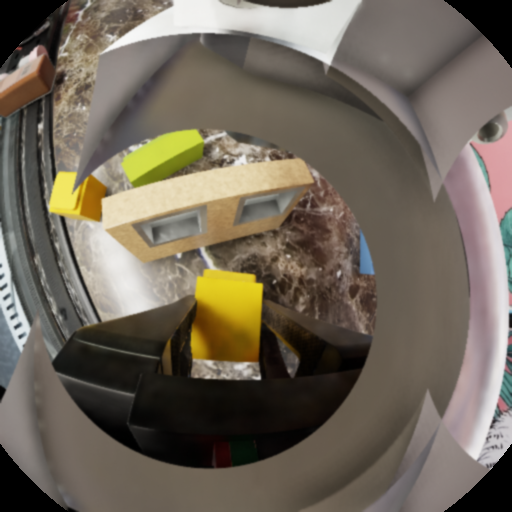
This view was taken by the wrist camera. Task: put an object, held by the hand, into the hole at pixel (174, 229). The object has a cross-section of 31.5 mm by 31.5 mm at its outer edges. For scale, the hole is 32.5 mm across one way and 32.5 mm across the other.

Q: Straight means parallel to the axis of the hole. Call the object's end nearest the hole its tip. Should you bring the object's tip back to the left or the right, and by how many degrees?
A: The left, 22°
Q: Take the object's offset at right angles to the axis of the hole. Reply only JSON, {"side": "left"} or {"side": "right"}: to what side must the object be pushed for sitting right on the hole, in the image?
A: {"side": "left"}
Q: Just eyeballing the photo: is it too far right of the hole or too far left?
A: It's too far right.
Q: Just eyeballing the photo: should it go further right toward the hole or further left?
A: It should go further left.
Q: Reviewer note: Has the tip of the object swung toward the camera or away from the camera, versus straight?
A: The tip has swung 3° away from the camera.
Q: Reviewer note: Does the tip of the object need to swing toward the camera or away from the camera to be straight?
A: The tip needs to swing 3° toward the camera.
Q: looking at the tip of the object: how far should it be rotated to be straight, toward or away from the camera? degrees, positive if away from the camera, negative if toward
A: -3°
